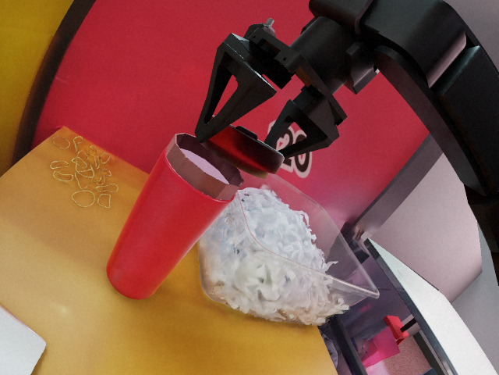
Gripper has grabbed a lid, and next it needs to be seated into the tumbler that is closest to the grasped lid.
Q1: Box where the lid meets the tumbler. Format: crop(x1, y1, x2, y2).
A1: crop(150, 70, 320, 240)
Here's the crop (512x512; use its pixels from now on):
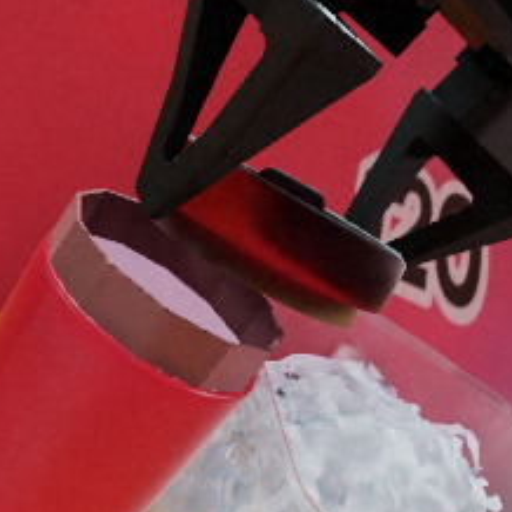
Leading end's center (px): (250, 268)
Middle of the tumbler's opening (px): (182, 265)
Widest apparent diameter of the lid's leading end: 229 px
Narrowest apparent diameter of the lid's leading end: 30 px
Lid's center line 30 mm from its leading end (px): (297, 184)
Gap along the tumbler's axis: 9.6 mm
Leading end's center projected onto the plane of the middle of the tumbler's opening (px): (232, 291)
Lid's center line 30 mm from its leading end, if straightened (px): (308, 192)
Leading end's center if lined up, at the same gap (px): (200, 240)
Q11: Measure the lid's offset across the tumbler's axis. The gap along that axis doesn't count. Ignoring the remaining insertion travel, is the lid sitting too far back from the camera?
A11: Yes.
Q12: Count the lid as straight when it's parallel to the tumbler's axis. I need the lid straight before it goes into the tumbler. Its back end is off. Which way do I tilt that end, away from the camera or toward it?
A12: Toward the camera.
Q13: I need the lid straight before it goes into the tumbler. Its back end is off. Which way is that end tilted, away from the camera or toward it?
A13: Away from the camera.
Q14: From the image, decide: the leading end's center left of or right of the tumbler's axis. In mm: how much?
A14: Right, 17.3 mm
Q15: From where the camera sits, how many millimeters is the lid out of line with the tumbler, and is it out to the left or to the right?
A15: 17.3 mm, to the right
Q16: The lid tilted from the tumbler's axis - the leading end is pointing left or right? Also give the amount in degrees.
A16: Right, 8°
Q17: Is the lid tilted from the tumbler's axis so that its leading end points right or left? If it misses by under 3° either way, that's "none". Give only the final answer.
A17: Right
